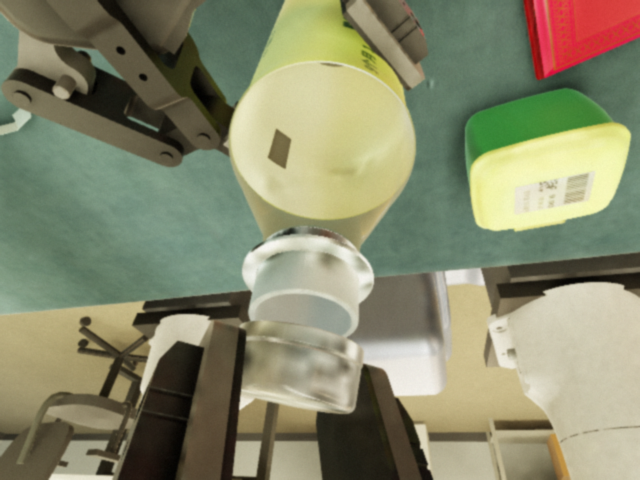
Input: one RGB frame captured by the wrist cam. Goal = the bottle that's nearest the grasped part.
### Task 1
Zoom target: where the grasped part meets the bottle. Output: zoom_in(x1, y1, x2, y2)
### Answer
zoom_in(220, 220, 410, 410)
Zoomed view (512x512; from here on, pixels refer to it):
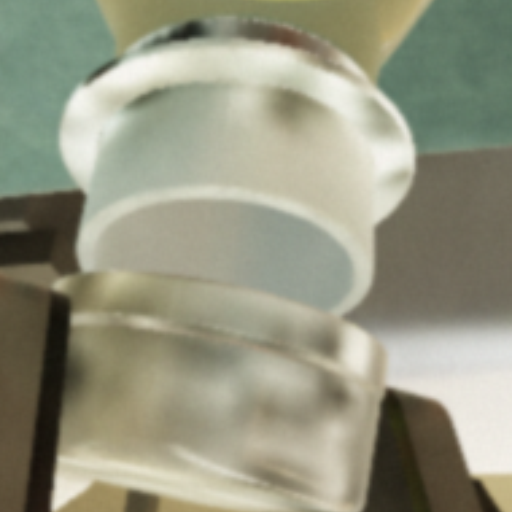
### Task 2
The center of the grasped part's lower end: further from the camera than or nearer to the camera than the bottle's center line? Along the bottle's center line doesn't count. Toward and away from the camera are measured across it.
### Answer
further
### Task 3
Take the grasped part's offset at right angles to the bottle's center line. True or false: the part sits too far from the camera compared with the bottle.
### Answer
True
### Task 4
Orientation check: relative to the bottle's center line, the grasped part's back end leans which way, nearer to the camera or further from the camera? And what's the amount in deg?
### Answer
12° further
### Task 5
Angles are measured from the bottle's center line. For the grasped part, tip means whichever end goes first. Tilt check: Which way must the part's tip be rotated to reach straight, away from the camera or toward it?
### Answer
The tip must be rotated 12° away from the camera.
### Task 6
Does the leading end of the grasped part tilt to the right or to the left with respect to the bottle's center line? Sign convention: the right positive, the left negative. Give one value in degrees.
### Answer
6
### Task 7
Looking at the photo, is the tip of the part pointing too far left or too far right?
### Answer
It's pointing too far right.
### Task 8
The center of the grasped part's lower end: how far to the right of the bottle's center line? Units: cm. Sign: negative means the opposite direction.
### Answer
0.00
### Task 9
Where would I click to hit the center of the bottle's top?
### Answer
(223, 272)
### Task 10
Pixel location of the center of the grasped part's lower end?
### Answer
(218, 327)
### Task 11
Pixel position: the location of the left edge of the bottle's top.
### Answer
(73, 258)
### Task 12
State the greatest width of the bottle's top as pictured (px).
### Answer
299
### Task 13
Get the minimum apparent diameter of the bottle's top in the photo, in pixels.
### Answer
144
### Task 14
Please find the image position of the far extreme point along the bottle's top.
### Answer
(217, 337)
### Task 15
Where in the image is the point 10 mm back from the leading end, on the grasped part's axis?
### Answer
(192, 455)
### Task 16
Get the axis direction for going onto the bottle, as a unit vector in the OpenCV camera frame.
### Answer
[0.06, -0.76, 0.65]
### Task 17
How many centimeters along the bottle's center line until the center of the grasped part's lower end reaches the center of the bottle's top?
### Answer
0.40 cm
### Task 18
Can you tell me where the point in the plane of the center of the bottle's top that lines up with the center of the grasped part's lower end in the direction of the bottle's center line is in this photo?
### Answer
(222, 282)
